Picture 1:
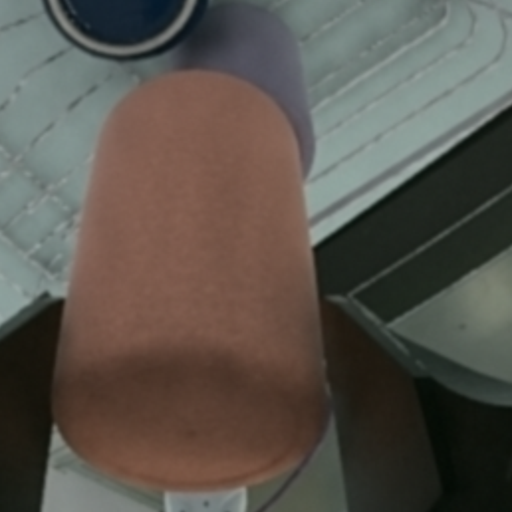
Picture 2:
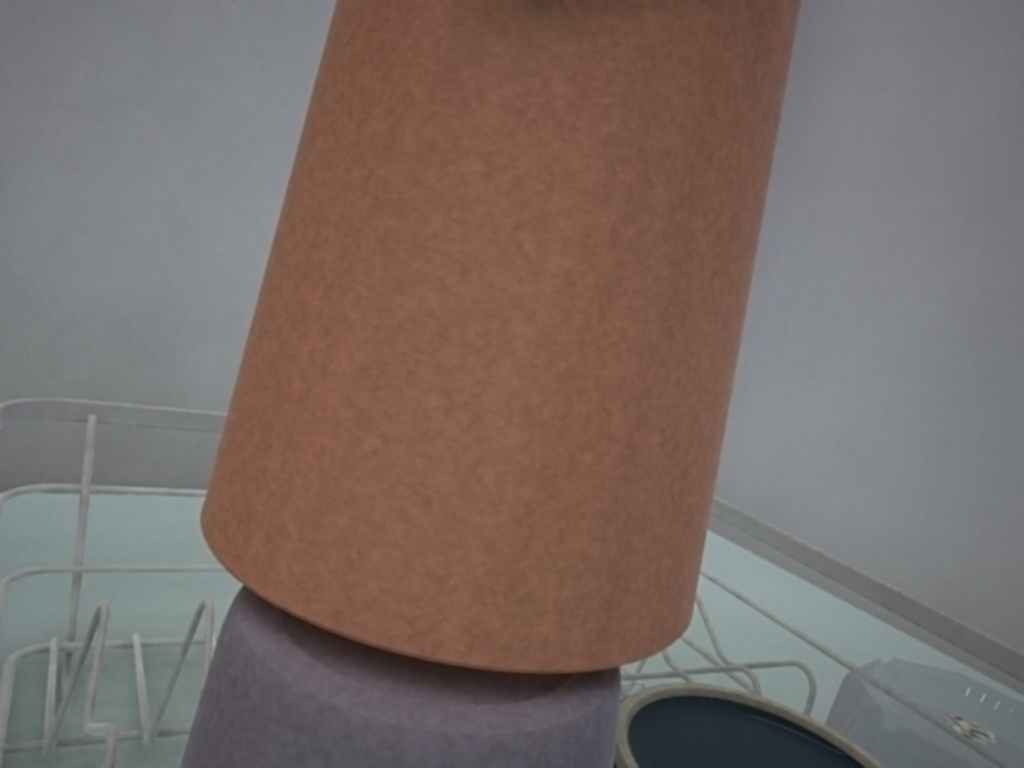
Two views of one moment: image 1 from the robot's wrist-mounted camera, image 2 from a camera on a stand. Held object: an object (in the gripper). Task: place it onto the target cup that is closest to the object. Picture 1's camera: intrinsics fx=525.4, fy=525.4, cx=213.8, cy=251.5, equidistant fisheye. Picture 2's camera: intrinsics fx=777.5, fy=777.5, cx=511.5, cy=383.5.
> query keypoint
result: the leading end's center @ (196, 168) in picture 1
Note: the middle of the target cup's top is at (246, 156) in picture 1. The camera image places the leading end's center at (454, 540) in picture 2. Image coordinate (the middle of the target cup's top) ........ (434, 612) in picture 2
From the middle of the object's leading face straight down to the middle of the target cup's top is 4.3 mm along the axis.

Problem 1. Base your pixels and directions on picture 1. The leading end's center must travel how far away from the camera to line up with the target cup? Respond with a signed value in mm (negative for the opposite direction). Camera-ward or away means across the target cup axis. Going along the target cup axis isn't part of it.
-3

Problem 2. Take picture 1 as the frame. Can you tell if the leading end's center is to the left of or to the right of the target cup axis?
left

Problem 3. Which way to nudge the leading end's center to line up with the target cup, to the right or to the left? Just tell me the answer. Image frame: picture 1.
right

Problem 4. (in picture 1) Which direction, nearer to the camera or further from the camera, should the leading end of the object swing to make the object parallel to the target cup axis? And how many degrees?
0°

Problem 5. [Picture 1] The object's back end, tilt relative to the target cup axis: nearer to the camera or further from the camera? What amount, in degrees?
0°

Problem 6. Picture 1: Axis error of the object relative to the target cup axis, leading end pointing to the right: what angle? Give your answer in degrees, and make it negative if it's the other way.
-1
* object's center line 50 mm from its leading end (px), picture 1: (194, 236)
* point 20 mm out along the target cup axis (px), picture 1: (248, 179)
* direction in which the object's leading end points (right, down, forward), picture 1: [-0.01, -0.60, 0.80]
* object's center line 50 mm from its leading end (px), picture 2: (513, 270)
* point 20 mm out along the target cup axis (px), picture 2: (460, 491)
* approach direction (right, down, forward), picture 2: [-0.21, 0.97, 0.14]
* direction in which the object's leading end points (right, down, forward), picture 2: [-0.22, 0.96, 0.15]
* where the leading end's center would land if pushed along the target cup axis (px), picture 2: (449, 562)
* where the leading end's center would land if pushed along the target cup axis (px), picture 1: (197, 163)
